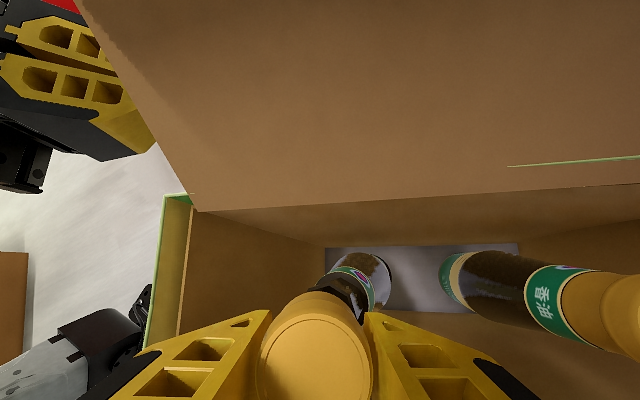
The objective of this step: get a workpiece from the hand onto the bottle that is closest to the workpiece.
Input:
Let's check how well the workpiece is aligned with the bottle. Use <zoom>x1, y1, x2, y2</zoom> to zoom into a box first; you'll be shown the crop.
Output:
<zoom>220, 220, 400, 400</zoom>
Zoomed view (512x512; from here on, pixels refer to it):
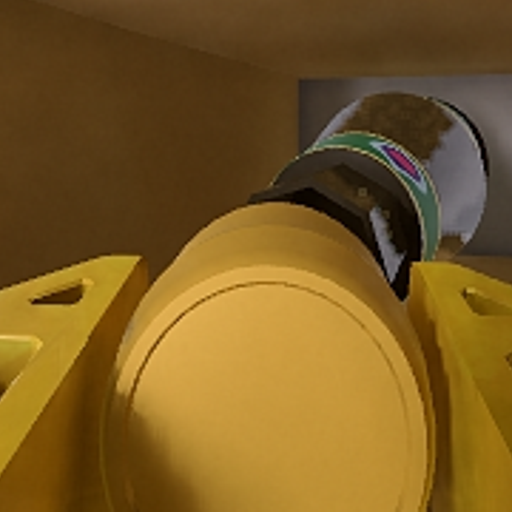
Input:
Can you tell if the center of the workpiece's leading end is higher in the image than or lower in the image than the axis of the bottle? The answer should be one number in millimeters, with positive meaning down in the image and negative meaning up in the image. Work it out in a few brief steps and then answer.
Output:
Leading end at (275, 329), bottle at (302, 269)
Gap along the axis ≈ 14.7 mm
Pushed straight on, it lands at (300, 302)
Its miss has a component of 33.1 px down in the image
Scale that way ≈ 6.76 px/mm
Offset = 33.1 / 6.76 = 4.9 mm
Answer: 4.9
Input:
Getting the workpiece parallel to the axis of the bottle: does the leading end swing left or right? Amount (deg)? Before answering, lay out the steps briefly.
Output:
Leading end at (275, 329)
30 mm back along its center line: (267, 421)
If it were straight, that would be at (193, 419)
The difference has a component of 71.8 px right
At about 9.67 px/mm, that's 71.8 / 9.67 = 7.4 mm
Its rear end leans asin(7.4 / 30) = 14° that way, so its leading end points left
Answer: Right, 14 degrees
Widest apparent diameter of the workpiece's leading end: 267 px
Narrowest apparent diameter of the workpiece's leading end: 239 px
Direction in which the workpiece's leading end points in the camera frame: [0.01, 0.25, 0.97]
